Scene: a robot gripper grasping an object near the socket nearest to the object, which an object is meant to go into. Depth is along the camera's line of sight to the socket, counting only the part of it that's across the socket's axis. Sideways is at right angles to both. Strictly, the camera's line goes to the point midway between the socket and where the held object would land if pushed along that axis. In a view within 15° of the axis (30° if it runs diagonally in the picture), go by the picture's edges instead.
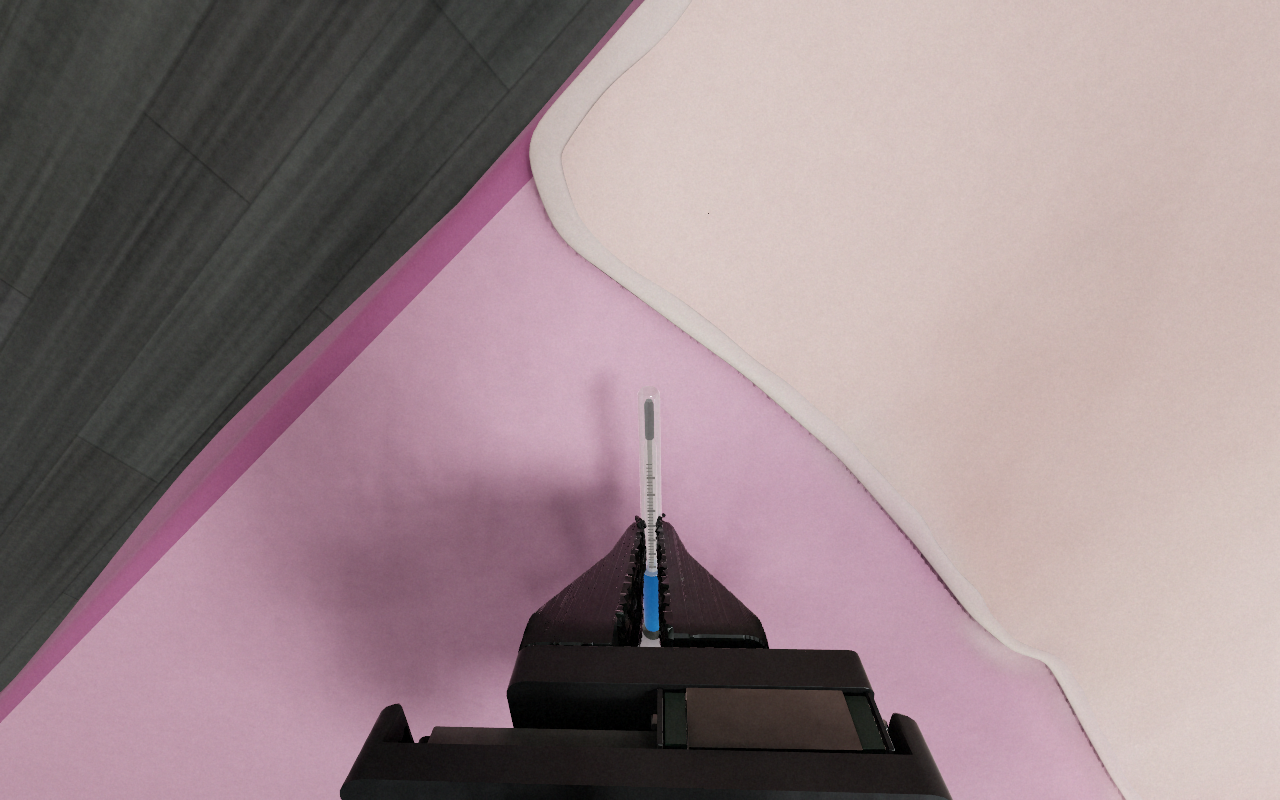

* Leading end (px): (653, 624)
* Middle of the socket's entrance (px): (652, 628)
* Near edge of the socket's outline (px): (647, 638)
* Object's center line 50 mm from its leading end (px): (651, 553)
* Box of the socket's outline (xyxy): [642, 618, 662, 639]
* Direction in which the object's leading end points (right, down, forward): [0.03, 0.82, 0.58]
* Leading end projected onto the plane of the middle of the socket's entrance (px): (652, 625)
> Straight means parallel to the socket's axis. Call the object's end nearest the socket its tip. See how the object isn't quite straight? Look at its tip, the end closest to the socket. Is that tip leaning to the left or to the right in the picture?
Right
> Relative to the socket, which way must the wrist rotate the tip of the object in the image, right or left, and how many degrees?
Left, 14 degrees
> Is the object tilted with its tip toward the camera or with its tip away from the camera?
It's tilted 3° with its tip toward the camera.
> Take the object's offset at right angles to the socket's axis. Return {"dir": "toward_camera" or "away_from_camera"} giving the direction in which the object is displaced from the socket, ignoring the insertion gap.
{"dir": "away_from_camera"}
